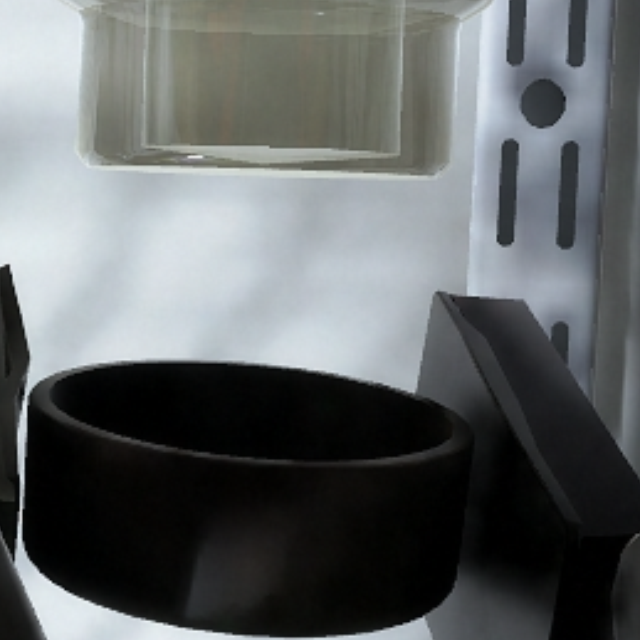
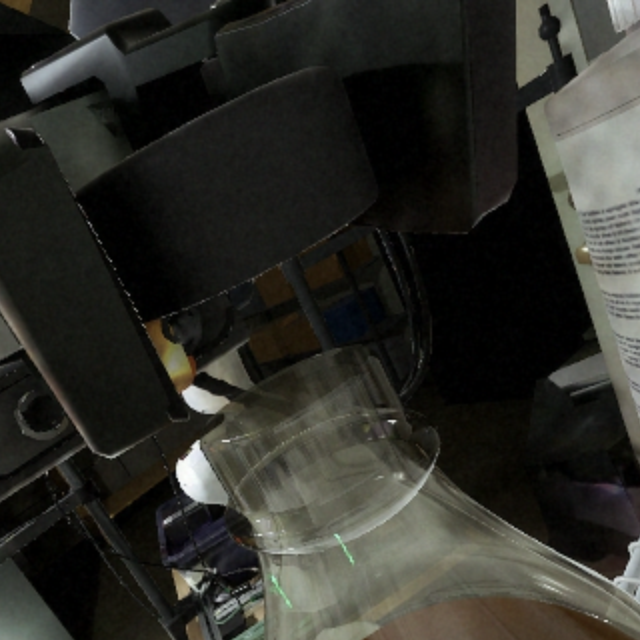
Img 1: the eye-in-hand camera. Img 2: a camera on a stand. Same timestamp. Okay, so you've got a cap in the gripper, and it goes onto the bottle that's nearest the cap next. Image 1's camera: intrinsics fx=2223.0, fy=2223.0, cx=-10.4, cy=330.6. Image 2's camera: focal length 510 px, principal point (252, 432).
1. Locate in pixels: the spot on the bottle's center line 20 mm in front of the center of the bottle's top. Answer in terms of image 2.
(201, 235)

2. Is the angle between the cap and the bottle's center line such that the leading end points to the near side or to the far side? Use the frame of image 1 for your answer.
near side

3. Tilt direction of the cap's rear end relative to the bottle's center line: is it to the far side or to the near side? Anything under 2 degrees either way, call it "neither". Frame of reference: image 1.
far side

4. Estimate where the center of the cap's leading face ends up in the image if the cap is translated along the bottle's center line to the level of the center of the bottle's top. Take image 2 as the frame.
(305, 387)

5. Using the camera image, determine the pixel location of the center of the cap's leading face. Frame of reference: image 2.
(239, 258)

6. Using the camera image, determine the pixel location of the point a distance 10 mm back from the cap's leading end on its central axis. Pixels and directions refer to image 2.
(195, 160)

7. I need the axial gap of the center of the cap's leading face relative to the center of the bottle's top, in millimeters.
16

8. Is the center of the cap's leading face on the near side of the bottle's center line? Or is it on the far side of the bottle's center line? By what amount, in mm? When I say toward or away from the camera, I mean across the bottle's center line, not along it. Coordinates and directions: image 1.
5 mm to the far side

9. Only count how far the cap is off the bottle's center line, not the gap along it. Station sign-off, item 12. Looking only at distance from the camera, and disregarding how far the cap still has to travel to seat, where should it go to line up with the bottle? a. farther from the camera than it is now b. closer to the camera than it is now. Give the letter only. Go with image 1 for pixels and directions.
b

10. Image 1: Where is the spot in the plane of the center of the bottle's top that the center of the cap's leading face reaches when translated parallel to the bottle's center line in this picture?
(260, 175)

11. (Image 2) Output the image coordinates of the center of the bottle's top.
(281, 390)

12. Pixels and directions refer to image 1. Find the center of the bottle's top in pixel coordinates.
(261, 173)

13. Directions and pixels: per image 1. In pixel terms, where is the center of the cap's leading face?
(249, 407)

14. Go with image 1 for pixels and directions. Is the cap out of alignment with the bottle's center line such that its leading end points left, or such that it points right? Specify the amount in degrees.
2 degrees right

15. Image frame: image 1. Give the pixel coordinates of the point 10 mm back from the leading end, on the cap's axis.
(237, 548)

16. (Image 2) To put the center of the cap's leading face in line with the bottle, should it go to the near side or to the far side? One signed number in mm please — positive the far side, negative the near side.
4
